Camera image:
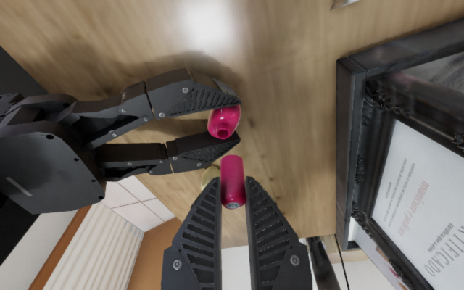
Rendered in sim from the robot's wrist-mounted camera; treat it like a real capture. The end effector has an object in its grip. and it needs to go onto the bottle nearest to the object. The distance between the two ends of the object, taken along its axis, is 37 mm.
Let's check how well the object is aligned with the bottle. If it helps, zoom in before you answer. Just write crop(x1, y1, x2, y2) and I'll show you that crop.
crop(170, 100, 300, 230)
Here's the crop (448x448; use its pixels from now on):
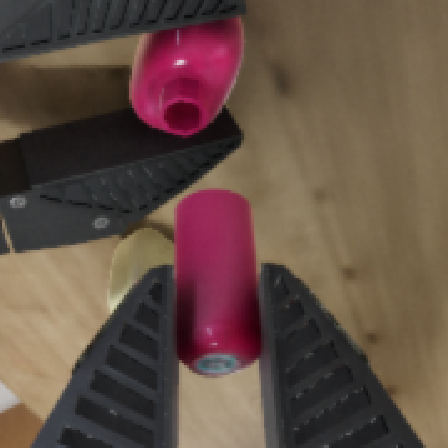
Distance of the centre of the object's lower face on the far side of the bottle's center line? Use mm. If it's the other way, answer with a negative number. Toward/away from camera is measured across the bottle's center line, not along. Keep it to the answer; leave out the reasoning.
+1.2
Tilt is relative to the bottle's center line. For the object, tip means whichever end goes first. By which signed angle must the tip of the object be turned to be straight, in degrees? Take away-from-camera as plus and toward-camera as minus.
+6.5°
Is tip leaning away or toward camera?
toward
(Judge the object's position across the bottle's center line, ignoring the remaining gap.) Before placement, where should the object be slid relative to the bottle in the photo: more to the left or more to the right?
It should be slid more to the left.
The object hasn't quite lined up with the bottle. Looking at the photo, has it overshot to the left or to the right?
It has overshot to the right.
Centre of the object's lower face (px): [213, 211]
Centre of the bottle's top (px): [182, 116]
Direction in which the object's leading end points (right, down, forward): [-0.04, -0.75, 0.66]
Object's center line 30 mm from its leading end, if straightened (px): [215, 323]
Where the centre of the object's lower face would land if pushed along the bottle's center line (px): [212, 120]
